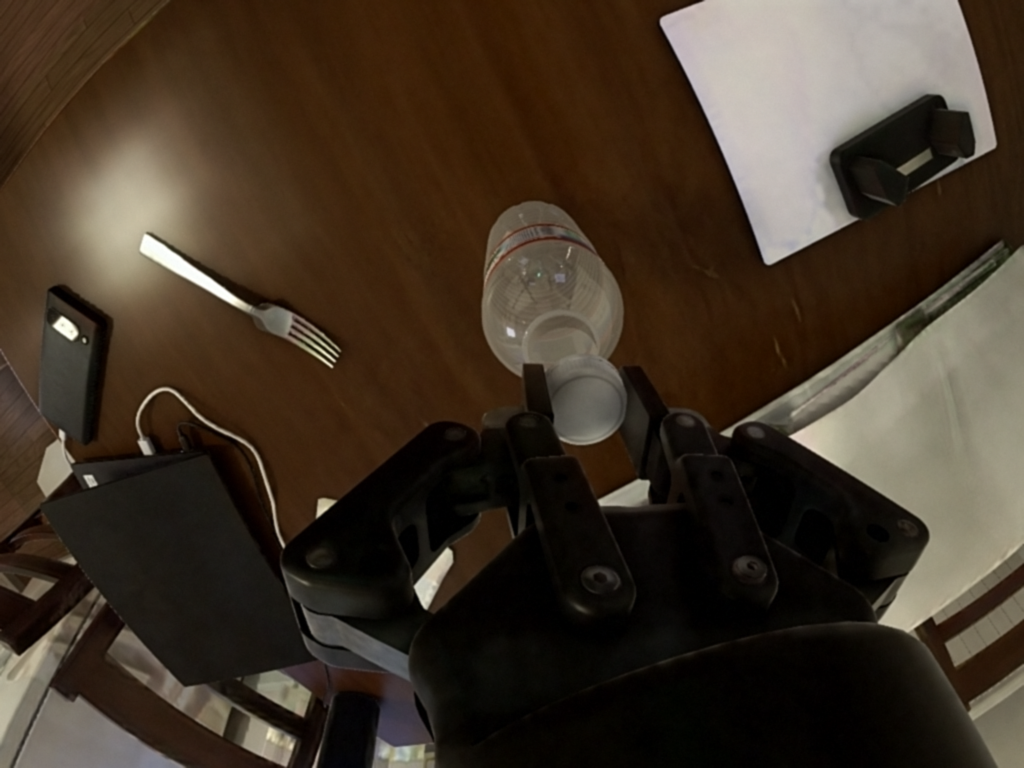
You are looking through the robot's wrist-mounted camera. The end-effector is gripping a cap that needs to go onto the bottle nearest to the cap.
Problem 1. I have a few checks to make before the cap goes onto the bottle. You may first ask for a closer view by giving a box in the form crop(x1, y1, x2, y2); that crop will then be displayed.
crop(520, 280, 700, 460)
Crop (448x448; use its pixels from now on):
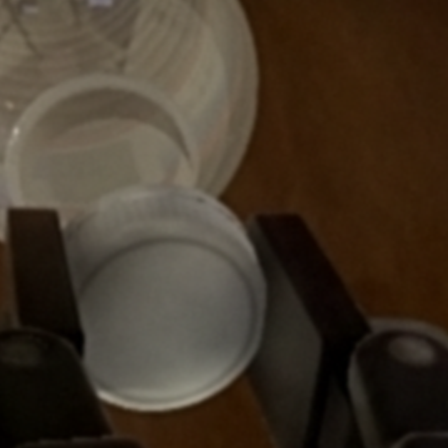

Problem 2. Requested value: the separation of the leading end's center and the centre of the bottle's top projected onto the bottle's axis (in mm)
17

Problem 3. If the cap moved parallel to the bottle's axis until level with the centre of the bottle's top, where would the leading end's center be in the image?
(135, 225)

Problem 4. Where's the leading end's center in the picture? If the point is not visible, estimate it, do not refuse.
(150, 280)

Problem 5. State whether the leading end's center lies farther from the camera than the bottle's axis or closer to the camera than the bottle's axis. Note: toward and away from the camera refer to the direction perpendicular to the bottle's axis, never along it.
farther

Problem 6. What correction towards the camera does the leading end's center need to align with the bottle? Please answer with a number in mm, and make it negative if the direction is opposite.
+5

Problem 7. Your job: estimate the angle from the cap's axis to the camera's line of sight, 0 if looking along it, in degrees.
29

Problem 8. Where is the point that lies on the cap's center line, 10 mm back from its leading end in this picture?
(161, 316)

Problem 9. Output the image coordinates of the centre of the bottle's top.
(111, 197)

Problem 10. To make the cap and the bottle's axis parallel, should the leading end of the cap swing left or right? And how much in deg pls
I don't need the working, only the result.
1° right

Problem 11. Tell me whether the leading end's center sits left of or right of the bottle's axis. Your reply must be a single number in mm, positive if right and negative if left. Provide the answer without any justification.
+2

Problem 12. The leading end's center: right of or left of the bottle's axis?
right

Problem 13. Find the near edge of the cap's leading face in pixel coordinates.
(125, 186)

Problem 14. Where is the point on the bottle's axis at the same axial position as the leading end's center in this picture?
(124, 250)

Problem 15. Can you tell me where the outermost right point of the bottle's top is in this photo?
(194, 174)
